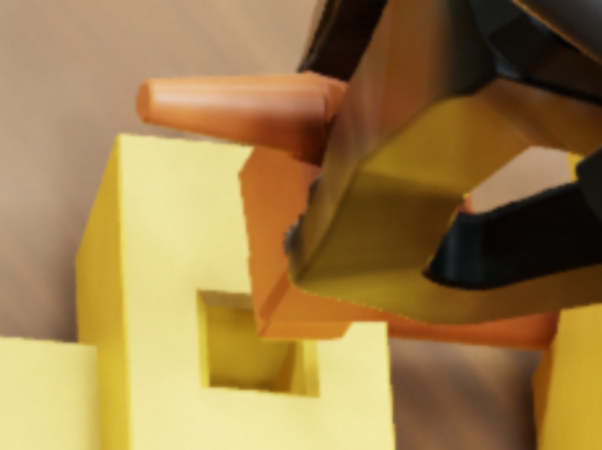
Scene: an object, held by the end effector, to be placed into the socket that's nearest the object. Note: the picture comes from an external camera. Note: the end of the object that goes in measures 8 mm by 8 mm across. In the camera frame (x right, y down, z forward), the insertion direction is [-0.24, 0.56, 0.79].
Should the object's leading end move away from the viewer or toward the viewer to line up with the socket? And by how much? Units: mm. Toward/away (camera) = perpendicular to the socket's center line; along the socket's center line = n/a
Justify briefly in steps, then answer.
Lower end at [286, 312], socket at [257, 343]
Gap along the axis ≈ 4.1 mm
Pushed straight in, it lands at [276, 338]
Its miss has a component of 11.6 px away from the viewer
Scale that way ≈ 8.99 px/mm
Offset = 11.6 / 8.99 = 1.3 mm
=> Toward, 1.3 mm
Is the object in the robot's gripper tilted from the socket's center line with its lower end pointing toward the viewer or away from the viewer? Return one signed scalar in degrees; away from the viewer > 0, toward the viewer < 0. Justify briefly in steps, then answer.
Lower end at [286, 312]
10 mm back along its center line: [318, 262]
If it were straight, that would be at [310, 247]
The difference has a component of 10.9 px toward the viewer
At about 9.06 px/mm, that's 10.9 / 9.06 = 1.2 mm
Its tail end leans asin(1.2 / 10) = 7° that way, so its lower end points away from the viewer
=> +7
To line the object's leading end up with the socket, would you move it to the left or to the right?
Left
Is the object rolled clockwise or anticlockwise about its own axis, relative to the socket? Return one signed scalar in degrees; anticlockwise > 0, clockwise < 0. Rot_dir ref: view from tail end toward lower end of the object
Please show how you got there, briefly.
Across its lower end, its midline runs from [249, 312] to [322, 312]
Matched to the socket, that would run from [249, 307] to [323, 316]
So it's rolled about 7° anticlockwise
=> +7
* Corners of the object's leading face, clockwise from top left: [244, 277], [317, 278], [327, 347], [254, 347]
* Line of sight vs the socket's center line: 37°
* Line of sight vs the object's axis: 31°
